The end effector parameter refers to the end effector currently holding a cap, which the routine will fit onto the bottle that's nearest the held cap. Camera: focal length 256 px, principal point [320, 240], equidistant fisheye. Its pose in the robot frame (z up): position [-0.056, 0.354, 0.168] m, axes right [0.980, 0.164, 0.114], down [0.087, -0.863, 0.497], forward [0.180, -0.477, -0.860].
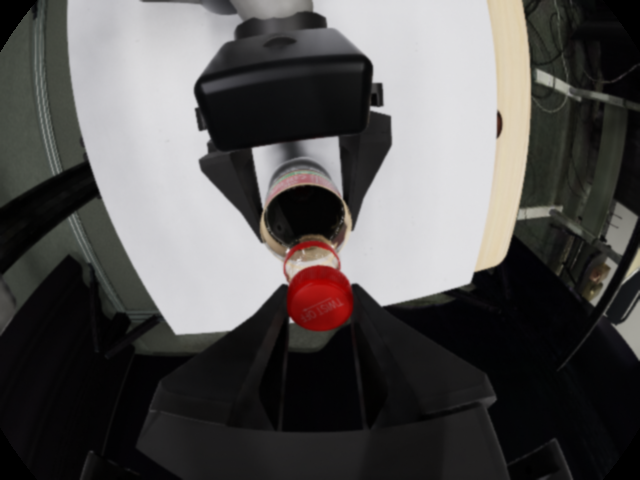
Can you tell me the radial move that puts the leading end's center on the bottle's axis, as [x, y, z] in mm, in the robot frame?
[-1.8, -0.5, 0.0]
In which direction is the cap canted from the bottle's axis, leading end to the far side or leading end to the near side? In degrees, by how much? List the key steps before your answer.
If it were straight, the cap would be seen about 42° from end-on
It's seen about 35° from end-on
Its back end leans 42 - 35 = 7° to the near side, so its leading end points to the far side
So: Far side, 7 degrees
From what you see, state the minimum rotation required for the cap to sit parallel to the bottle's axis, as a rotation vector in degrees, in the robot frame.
[5, 7, 0]
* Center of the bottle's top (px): [314, 283]
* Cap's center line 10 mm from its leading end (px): [320, 305]
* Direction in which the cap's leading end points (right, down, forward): [-0.02, -0.40, 0.92]
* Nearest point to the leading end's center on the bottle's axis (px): [315, 292]
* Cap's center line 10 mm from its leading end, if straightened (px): [322, 307]
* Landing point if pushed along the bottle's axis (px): [318, 283]
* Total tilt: 8 degrees
